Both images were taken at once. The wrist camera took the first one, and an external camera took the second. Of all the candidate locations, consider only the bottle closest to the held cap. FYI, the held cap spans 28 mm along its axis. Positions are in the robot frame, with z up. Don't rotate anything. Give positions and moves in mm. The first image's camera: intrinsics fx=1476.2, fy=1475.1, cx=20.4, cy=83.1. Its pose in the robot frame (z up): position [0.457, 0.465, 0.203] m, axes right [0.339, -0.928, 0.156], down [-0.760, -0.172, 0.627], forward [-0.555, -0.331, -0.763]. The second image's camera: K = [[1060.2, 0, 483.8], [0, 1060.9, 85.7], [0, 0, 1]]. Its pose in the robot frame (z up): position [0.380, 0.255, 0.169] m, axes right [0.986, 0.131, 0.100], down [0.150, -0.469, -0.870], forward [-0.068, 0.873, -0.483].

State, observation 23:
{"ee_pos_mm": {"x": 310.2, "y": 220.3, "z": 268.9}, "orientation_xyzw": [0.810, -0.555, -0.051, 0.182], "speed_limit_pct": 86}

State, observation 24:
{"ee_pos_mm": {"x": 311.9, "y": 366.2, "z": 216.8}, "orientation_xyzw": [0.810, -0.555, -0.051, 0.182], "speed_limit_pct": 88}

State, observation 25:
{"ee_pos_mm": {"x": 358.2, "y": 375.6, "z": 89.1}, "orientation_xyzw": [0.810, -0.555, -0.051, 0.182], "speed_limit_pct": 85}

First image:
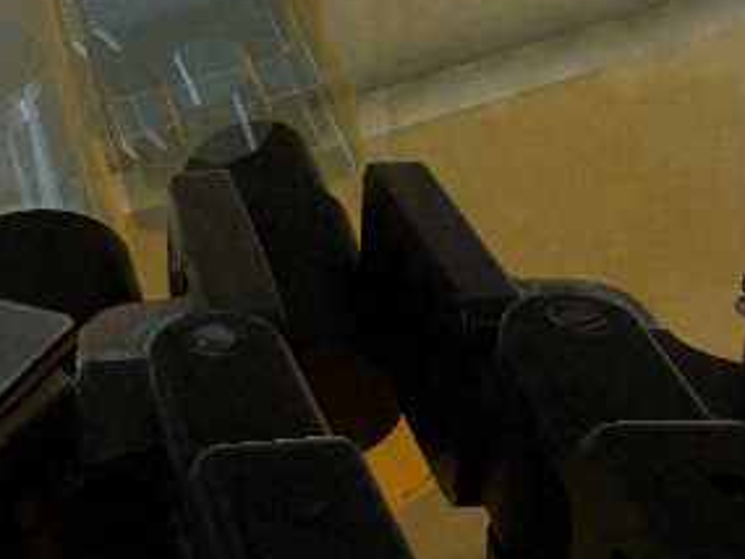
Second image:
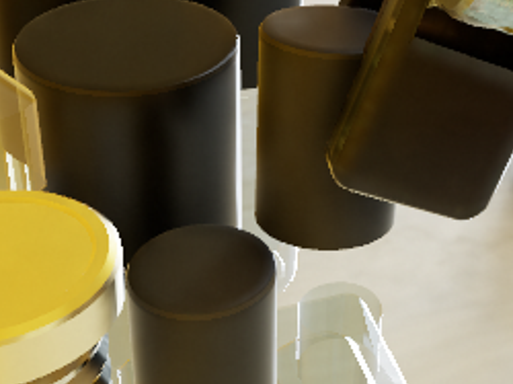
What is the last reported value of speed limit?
85%
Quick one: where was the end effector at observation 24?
{"x": 311.9, "y": 366.2, "z": 216.8}
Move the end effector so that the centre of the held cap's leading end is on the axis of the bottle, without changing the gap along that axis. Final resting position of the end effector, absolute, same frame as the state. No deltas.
{"x": 360.4, "y": 377.7, "z": 89.1}
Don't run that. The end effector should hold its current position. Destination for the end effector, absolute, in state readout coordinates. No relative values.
{"x": 358.2, "y": 375.6, "z": 89.1}
